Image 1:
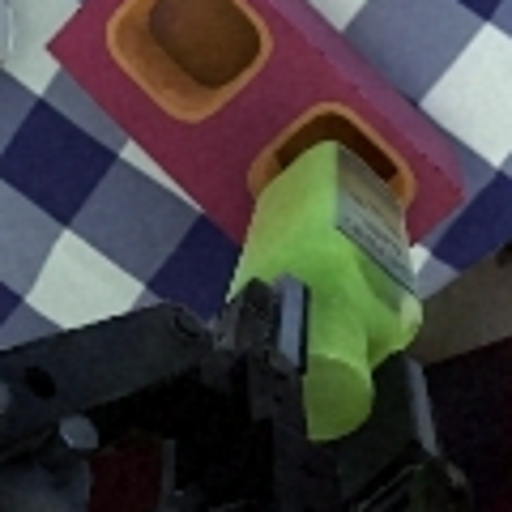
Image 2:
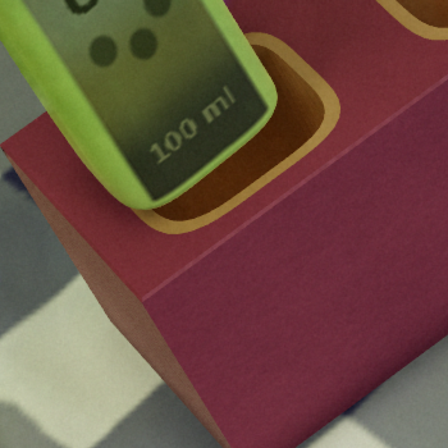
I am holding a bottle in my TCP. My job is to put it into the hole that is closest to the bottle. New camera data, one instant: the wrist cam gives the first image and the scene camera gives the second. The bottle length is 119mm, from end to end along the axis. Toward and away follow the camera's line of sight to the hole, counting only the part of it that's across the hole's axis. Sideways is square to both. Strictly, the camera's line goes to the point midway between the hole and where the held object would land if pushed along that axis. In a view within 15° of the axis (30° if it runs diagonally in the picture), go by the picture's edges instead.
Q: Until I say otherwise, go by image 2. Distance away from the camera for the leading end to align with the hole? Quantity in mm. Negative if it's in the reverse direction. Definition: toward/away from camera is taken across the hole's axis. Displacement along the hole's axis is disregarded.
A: -5
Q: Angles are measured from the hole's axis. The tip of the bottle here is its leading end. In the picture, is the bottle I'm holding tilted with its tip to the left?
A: No
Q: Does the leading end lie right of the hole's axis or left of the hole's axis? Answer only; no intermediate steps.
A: Left
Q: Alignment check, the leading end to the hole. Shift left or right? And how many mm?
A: 6 mm right
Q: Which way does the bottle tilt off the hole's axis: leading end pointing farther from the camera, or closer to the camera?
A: Farther
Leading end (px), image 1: (329, 208)
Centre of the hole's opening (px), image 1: (331, 183)
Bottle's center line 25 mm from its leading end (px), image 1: (328, 238)
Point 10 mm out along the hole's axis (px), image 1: (329, 193)
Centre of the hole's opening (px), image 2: (215, 131)
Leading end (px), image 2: (177, 122)
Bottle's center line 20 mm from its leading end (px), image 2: (134, 60)
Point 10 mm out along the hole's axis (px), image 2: (196, 97)
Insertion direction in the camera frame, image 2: [0.36, 0.63, 0.69]
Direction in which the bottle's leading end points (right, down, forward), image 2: [0.39, 0.58, 0.71]
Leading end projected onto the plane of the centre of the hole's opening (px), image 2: (183, 132)
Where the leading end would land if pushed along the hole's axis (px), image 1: (329, 205)
